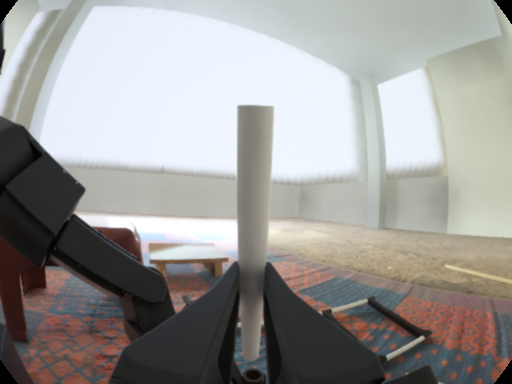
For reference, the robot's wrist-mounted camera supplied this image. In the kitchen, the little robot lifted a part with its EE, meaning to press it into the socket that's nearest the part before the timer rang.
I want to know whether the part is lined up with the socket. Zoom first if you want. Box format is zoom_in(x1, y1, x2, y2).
zoom_in(190, 284, 290, 384)
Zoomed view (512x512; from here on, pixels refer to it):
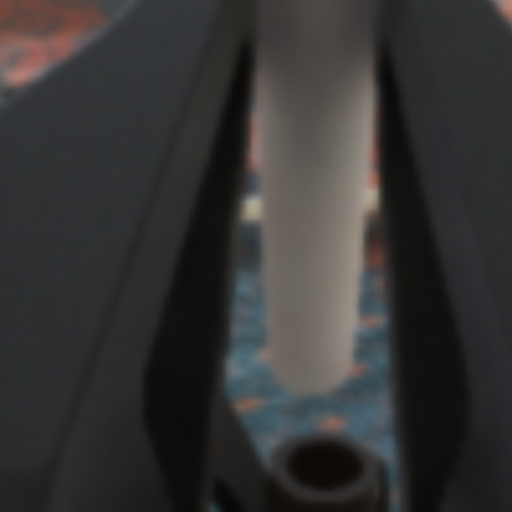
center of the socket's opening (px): [324, 465]
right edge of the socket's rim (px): [363, 467]
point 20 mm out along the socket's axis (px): [329, 392]
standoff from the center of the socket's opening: 30.9 mm
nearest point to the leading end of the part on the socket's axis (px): [332, 348]
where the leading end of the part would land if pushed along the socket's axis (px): [304, 477]
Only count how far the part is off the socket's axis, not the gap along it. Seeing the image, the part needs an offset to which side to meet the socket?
The right
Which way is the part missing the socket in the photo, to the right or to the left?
It's missing it to the left.
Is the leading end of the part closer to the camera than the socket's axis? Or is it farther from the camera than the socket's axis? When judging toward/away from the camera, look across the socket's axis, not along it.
closer
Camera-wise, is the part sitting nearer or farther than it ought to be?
nearer
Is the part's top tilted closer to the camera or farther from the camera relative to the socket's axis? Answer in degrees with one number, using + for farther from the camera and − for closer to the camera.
-24.5
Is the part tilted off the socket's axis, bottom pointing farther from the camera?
yes
